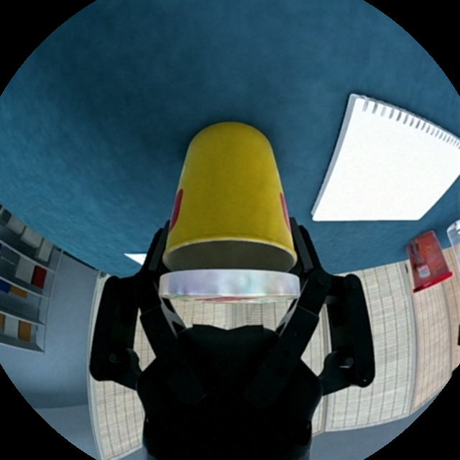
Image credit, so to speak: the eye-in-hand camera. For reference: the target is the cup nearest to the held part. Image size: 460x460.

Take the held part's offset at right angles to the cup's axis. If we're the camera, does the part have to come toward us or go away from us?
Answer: toward us

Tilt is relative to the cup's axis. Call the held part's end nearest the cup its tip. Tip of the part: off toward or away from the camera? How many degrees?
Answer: Toward, 5°
